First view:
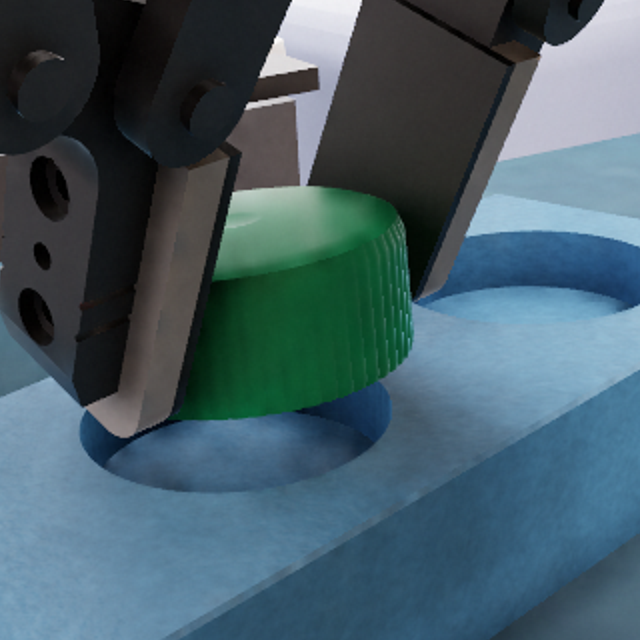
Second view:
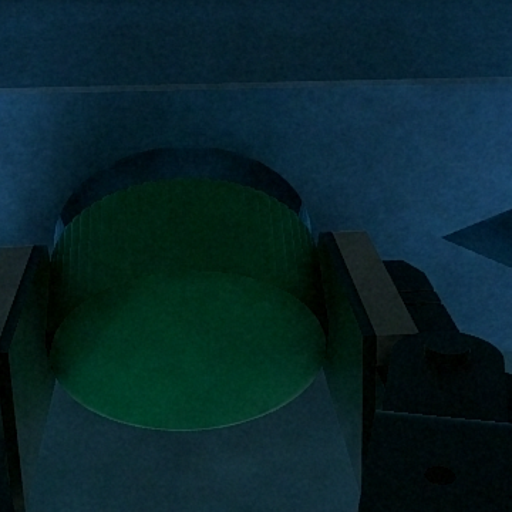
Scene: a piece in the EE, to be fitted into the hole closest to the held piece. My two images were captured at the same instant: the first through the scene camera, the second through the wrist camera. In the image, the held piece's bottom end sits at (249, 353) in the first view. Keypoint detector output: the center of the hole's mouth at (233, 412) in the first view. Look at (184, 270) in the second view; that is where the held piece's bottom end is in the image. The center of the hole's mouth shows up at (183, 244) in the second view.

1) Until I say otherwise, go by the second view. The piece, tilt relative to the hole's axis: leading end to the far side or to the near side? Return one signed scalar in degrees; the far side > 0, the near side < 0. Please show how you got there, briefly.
If it were straight, the piece would be seen about 47° from end-on
It's seen about 51° from end-on
Its rear end leans 51 - 47 = 4° to the far side, so its leading end points to the near side
Answer: -4

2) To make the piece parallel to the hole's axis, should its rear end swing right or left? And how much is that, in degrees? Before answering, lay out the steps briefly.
Leading end at (184, 270)
10 mm back along its center line: (187, 322)
If it were straight, that would be at (187, 319)
The difference has a component of 0.6 px left
At about 6.69 px/mm, that's 0.6 / 6.69 = 0.1 mm
Its rear end leans asin(0.1 / 10) = 1° that way, so its leading end points right
Answer: Right, 1°

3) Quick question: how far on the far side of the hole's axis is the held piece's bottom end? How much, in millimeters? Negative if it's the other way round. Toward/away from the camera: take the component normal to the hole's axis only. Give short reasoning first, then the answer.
The second view: leading end at (184, 270), hole at (183, 244)
The first view: leading end at (249, 353), hole at (233, 412)
Let g be the gap along the axis, d the offset away from the second view's camera, and s the offset to the right in the second view
s ≈ 0.0 mm
In the second view it looks 4.0 mm out along the axis: 0.71 g + 0.71 d = 4.0
In the first view it looks 2.8 mm across the axis (right is positive): -0.66 d - 0.75 s = 2.8
Solving: g = 9.9 mm, d = -4.2 mm
Answer: -4.2
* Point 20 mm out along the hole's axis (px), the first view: (220, 275)
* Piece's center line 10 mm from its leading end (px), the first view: (239, 280)
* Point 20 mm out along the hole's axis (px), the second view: (188, 337)
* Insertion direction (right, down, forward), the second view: [-0.04, -0.65, 0.76]
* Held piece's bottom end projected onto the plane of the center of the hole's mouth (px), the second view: (182, 226)
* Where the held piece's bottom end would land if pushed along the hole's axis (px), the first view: (255, 421)
